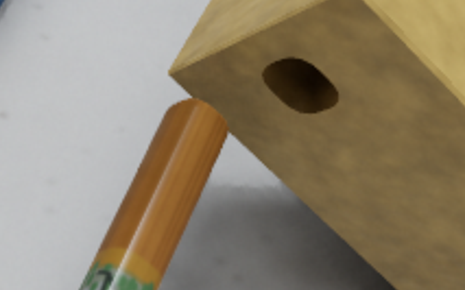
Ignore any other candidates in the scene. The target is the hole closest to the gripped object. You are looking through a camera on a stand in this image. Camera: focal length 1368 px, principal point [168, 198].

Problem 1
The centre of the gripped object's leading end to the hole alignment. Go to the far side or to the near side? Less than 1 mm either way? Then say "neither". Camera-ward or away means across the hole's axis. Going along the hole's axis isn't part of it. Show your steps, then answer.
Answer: Leading end at [199, 117], hole at [300, 86]
Gap along the axis ≈ 6.7 mm
Pushed straight in, it lands at [224, 73]
Its miss has a component of 25.2 px to the far side
Scale that way ≈ 5.42 px/mm
Offset = 25.2 / 5.42 = 4.6 mm
Answer: Near side

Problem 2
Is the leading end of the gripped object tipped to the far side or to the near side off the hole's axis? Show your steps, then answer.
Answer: Leading end at [199, 117]
20 mm back along its center line: [131, 261]
If it were straight, that would be at [119, 258]
The difference has a component of 3.5 px to the near side
At about 4.5 px/mm, that's 3.5 / 4.5 = 0.8 mm
Its tail end leans asin(0.8 / 20) = 2° that way, so its leading end points to the far side
Answer: Far side

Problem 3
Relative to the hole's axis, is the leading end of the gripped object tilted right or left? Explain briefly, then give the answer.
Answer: Leading end at [199, 117]
20 mm back along its center line: [131, 261]
If it were straight, that would be at [119, 258]
The difference has a component of 12.4 px right
At about 9.84 px/mm, that's 12.4 / 9.84 = 1.3 mm
Its tail end leans asin(1.3 / 20) = 4° that way, so its leading end points left
Answer: Left
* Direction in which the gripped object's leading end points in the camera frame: [0.36, -0.76, 0.54]
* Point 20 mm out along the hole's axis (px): [226, 226]
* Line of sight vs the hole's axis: 53°
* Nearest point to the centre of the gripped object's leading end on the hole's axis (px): [276, 131]
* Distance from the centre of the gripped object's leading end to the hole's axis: 9.3 mm
